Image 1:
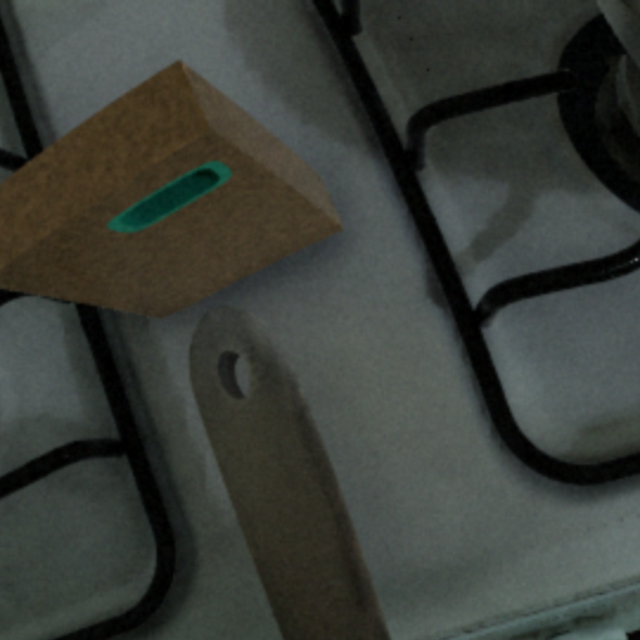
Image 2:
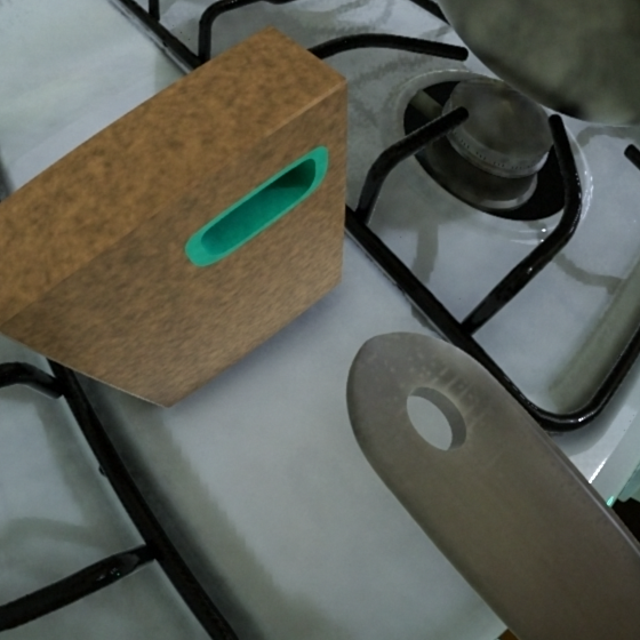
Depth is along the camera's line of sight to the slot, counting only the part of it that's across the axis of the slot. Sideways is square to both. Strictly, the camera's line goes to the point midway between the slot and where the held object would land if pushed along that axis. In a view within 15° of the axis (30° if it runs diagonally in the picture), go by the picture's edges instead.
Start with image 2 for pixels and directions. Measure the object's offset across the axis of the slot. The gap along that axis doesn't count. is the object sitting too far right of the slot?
no
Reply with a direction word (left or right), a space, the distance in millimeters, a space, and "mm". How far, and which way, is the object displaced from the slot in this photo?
left 2.5 mm
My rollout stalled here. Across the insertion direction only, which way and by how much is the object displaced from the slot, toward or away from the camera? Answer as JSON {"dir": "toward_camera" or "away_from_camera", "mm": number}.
{"dir": "away_from_camera", "mm": 4.4}
